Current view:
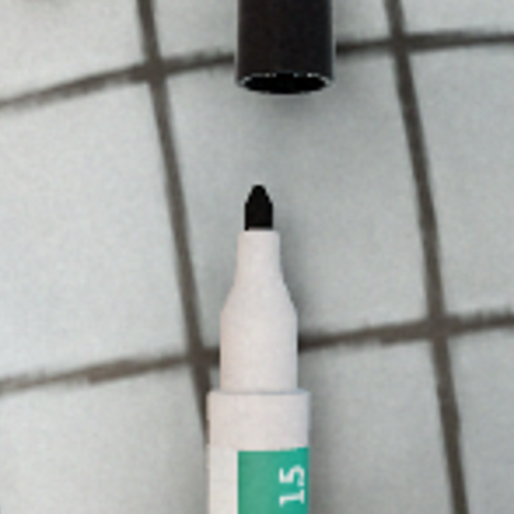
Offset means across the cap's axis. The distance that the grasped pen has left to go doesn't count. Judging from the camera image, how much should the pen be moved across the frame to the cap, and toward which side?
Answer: 4 mm toward the right
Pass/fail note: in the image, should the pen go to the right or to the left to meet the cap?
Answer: To the right
